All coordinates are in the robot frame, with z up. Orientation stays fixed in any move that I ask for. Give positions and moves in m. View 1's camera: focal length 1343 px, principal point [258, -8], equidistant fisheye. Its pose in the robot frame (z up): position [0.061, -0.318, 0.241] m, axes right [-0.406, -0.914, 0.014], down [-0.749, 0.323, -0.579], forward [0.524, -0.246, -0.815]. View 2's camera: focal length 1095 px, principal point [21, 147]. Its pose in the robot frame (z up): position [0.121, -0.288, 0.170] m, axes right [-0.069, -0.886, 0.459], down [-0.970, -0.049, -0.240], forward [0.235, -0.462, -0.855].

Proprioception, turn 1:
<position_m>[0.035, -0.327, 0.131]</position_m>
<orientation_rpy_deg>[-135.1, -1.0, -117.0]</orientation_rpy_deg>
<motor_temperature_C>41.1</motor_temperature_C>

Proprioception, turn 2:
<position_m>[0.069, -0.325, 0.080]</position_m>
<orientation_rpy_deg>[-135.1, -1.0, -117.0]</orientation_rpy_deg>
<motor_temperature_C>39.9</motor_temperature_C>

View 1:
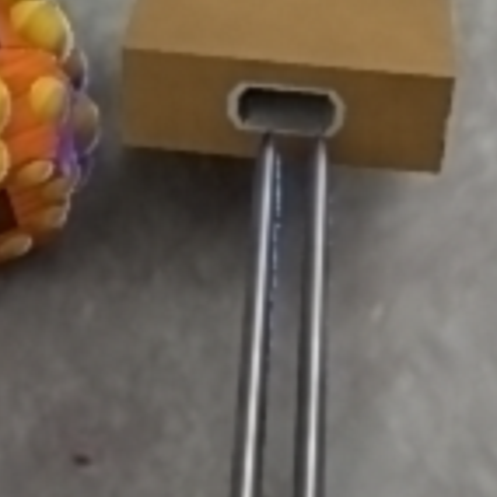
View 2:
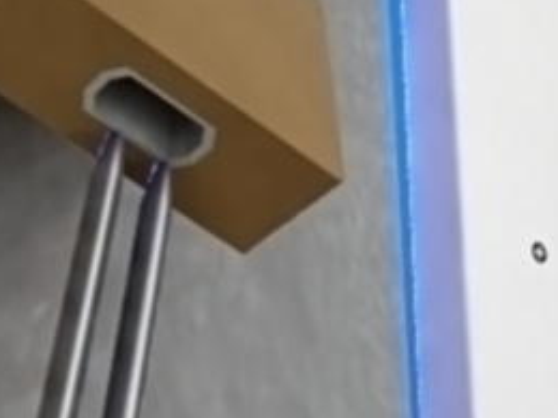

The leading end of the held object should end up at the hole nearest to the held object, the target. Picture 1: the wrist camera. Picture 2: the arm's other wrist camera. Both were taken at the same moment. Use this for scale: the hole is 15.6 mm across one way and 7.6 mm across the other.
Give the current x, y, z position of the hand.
[0.069, -0.325, 0.080]

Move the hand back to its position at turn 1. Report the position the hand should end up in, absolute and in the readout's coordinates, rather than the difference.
[0.035, -0.327, 0.131]

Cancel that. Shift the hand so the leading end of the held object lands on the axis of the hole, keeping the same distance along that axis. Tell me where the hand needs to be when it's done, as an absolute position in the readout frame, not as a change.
[0.071, -0.324, 0.083]
